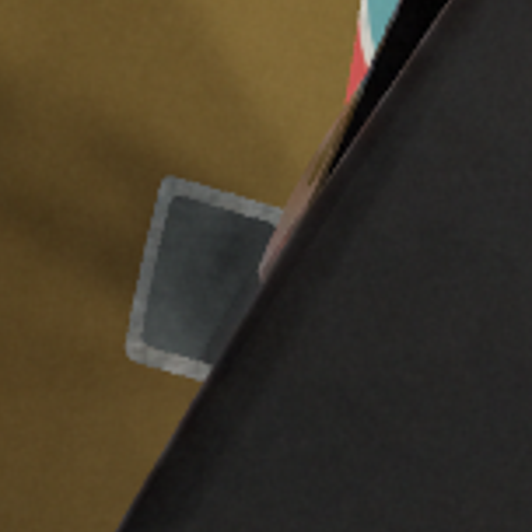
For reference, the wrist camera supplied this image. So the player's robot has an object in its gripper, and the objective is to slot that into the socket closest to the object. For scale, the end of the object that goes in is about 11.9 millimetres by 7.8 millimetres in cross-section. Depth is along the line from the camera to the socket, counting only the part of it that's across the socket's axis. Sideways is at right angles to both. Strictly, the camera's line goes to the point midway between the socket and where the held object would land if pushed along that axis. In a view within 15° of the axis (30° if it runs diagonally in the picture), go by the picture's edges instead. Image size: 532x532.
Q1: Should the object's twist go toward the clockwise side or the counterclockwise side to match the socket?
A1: counterclockwise
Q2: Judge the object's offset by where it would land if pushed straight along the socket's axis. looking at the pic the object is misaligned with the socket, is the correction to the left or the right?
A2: to the left
